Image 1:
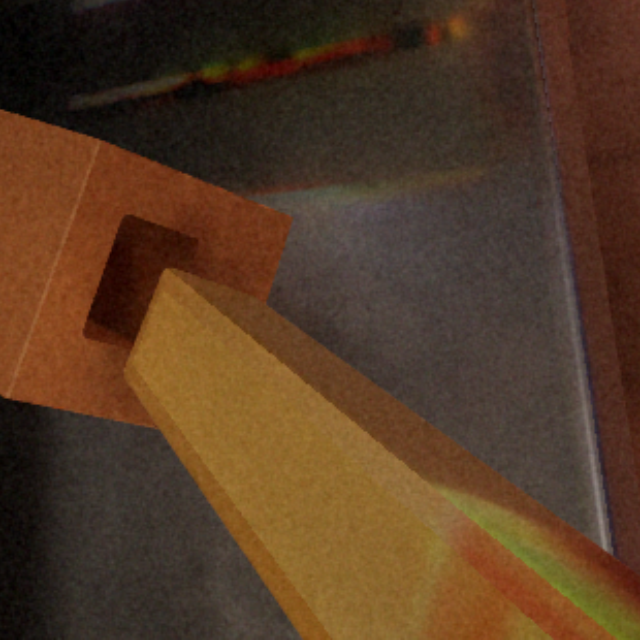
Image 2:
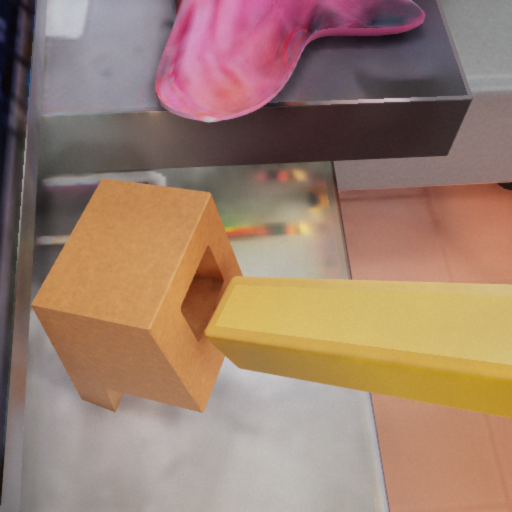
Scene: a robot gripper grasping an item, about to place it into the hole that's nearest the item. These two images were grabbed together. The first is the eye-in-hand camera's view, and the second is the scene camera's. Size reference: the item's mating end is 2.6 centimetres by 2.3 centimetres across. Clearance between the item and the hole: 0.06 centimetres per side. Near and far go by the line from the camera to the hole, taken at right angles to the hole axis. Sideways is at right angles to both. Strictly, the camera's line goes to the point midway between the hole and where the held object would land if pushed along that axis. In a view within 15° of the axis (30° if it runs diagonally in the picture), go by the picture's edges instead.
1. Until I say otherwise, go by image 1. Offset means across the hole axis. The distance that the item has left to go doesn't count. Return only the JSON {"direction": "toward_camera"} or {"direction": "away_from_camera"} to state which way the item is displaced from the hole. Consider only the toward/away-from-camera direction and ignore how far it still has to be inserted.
{"direction": "away_from_camera"}
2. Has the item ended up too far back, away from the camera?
Yes
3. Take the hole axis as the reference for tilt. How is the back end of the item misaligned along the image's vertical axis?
Tilted down
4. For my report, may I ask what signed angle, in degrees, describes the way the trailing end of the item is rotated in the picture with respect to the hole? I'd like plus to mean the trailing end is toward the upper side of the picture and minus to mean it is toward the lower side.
-8°
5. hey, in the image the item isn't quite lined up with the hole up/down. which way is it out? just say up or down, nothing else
down
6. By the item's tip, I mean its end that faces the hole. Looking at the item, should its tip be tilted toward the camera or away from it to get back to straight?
toward
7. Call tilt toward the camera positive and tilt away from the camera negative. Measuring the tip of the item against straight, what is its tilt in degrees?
-21°
